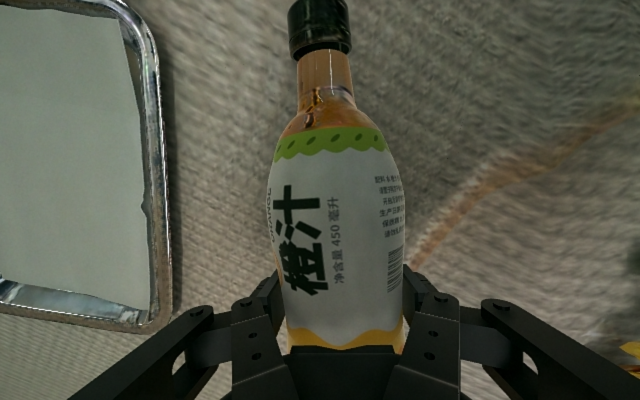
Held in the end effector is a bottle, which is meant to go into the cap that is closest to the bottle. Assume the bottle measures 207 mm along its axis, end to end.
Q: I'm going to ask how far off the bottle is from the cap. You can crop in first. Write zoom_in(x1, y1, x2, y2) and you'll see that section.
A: zoom_in(200, 20, 450, 270)
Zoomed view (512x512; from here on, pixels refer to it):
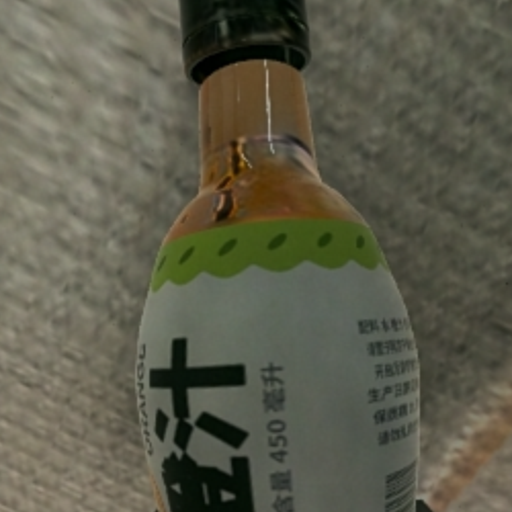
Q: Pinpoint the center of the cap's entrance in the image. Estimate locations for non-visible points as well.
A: (247, 69)
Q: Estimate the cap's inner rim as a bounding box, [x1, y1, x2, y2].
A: [191, 44, 305, 89]
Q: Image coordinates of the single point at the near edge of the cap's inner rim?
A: (245, 45)
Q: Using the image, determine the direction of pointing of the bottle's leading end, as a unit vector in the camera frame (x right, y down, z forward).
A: [-0.09, -0.99, -0.06]
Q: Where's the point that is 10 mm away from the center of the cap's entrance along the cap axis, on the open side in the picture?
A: (251, 113)
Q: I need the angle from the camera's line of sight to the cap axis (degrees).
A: 72
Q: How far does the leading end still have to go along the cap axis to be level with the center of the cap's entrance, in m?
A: 0.0056 m
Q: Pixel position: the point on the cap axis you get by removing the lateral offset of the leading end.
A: (250, 94)
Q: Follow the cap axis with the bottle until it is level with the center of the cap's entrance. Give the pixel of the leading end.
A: (249, 66)
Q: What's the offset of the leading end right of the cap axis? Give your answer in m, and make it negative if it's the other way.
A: 0.0004
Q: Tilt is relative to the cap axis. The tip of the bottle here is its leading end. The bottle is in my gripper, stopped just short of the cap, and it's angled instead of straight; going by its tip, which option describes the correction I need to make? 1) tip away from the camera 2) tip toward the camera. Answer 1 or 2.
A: 2
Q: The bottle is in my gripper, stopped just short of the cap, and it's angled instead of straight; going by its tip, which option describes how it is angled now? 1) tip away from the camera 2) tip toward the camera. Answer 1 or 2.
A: 1
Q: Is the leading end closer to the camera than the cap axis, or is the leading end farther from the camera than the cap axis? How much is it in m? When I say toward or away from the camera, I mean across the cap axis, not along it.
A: 0.0018 m closer
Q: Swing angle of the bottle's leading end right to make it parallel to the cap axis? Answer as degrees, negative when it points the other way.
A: 0
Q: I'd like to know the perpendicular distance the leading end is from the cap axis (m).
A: 0.0019
